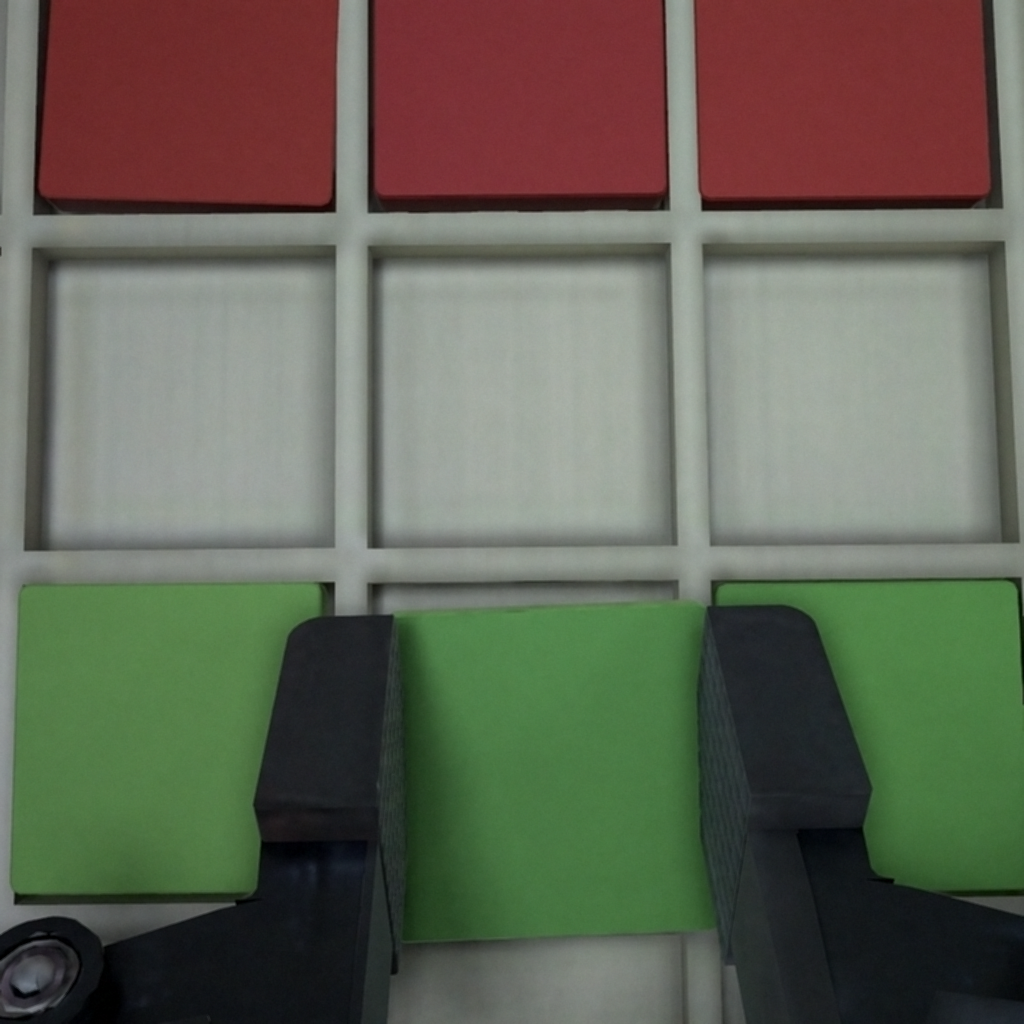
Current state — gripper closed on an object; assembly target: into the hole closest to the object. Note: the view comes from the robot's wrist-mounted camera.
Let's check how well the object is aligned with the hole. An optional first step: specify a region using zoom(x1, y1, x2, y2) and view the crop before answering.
zoom(270, 404, 890, 1024)
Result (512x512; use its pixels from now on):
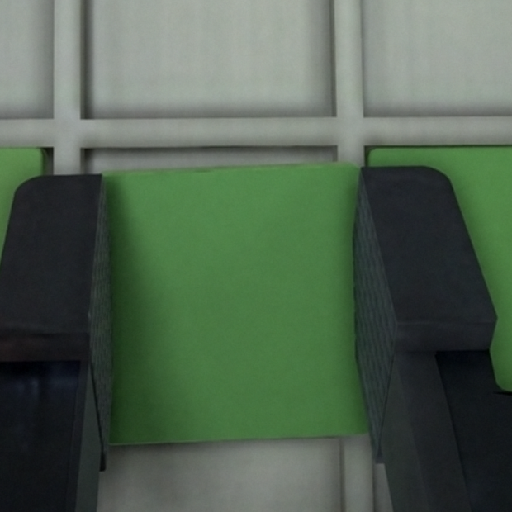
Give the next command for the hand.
Swing the object's back end 5.7° toward the top of the picture, pivoting on its leading end. Shift the object 0.002 m left and 0.002 m toward the top of the picture. Then guide it straight in.
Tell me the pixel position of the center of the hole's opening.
[210, 276]
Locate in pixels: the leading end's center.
[231, 296]
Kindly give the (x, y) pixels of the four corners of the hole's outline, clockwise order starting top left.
[79, 146], [338, 144], [344, 410], [78, 412]
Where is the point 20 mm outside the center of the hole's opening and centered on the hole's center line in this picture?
[213, 302]
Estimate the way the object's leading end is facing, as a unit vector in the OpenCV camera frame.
[-0.01, -0.01, 1.00]
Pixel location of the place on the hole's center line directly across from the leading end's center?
[210, 280]
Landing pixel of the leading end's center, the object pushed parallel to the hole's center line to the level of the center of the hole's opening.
[230, 292]
